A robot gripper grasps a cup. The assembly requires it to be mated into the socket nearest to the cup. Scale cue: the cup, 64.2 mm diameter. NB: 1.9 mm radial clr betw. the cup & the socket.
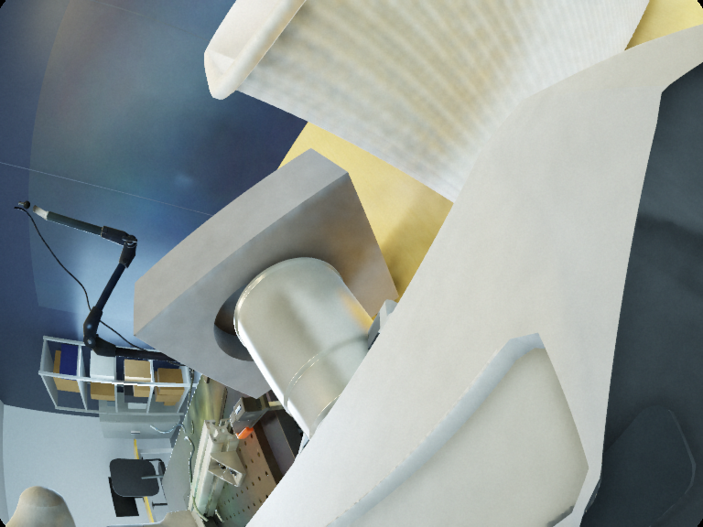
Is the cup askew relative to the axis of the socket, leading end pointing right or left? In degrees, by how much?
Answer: 3° left
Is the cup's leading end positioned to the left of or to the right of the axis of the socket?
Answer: Right
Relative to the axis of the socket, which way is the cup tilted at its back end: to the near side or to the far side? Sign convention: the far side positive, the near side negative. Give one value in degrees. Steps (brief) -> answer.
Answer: Leading end at (291, 310)
50 mm back along its center line: (338, 378)
If it were straight, that would be at (336, 385)
The difference has a component of 4.5 px to the near side
At about 0.96 px/mm, that's 4.5 / 0.96 = 4.7 mm
Its back end leans asin(4.7 / 50) = 5° that way, so its leading end points to the far side
=> -5
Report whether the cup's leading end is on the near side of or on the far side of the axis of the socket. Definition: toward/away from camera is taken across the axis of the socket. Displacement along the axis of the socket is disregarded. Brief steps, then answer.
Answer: Leading end at (291, 310), socket at (273, 322)
Gap along the axis ≈ 3.9 mm
Pushed straight in, it lands at (289, 305)
Its miss has a component of 7.5 px to the near side
Scale that way ≈ 1.2 px/mm
Offset = 7.5 / 1.2 = 6.2 mm
=> Near side
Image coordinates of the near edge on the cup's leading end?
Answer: (270, 265)
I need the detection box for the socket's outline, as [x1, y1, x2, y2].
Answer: [213, 272, 328, 361]
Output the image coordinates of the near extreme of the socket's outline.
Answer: (251, 281)
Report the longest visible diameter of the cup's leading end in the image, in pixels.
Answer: 119
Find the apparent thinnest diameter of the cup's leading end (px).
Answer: 87
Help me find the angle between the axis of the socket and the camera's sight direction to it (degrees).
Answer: 50
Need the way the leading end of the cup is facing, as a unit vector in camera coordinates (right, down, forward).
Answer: [-0.53, -0.47, 0.71]
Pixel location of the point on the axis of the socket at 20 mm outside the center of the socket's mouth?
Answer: (287, 348)
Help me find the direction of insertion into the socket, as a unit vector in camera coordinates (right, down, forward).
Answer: [-0.50, -0.56, 0.66]
